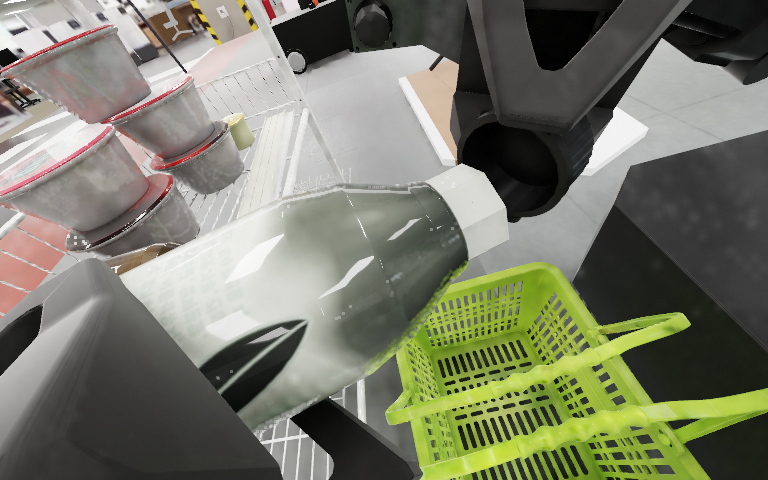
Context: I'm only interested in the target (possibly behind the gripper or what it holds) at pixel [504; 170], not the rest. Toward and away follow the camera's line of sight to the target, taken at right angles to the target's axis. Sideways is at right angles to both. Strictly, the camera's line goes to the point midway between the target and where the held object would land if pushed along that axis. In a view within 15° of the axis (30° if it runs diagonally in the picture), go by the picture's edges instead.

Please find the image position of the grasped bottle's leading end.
(479, 205)

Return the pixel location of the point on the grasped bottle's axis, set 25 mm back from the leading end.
(404, 243)

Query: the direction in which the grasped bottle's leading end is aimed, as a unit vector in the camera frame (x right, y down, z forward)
[0.89, -0.45, 0.06]

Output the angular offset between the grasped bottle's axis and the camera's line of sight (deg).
65.7

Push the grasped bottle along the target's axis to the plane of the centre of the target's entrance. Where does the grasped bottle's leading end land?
(496, 189)

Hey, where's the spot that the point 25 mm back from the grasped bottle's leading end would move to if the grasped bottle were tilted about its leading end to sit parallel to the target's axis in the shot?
(422, 260)

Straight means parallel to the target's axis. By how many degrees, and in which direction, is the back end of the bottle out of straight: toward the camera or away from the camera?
11.6°, away from the camera

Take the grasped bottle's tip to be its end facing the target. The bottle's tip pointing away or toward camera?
toward

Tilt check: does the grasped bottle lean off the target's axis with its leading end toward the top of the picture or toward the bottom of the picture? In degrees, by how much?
16.3° down

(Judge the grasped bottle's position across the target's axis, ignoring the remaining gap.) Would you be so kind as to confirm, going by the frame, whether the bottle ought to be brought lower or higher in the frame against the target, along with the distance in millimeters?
Higher, 2.3 mm

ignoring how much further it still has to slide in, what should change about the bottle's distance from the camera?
make it closer

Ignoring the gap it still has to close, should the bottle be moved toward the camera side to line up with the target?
Yes

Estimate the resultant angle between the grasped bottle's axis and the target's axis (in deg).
19.9
